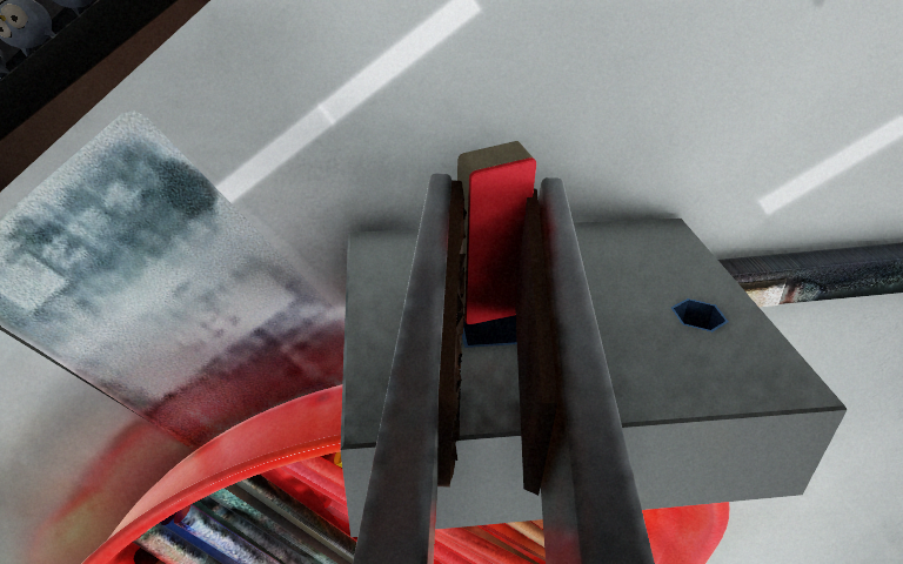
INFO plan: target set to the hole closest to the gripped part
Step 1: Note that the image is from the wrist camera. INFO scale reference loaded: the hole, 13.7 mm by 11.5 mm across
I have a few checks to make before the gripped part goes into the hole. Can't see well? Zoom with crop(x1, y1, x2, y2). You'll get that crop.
crop(280, 60, 680, 460)
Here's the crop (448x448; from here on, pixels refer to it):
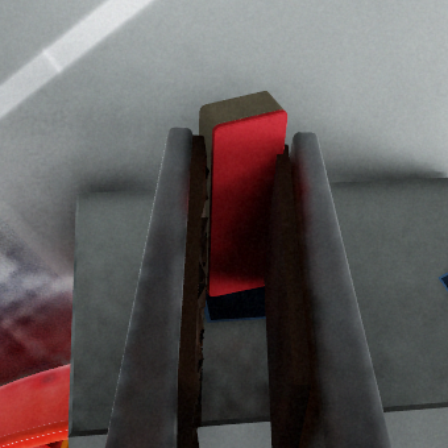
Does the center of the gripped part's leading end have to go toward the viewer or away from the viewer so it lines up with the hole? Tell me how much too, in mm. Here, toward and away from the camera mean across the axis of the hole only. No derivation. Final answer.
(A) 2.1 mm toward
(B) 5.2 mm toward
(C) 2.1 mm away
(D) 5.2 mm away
D
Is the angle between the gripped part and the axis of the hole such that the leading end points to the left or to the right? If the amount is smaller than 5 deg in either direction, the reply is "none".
none
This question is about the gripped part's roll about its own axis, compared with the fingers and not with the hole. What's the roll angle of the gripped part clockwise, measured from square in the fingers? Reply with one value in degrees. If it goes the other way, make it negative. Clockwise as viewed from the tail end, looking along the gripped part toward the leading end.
-16
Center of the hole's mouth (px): (240, 299)
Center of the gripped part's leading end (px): (230, 278)
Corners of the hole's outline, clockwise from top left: (202, 283), (268, 279), (281, 315), (210, 320)
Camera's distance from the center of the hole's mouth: 13.9 cm
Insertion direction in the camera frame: [-0.02, 0.83, 0.56]
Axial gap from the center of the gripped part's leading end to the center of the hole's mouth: 8.7 mm
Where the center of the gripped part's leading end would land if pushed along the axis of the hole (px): (228, 315)
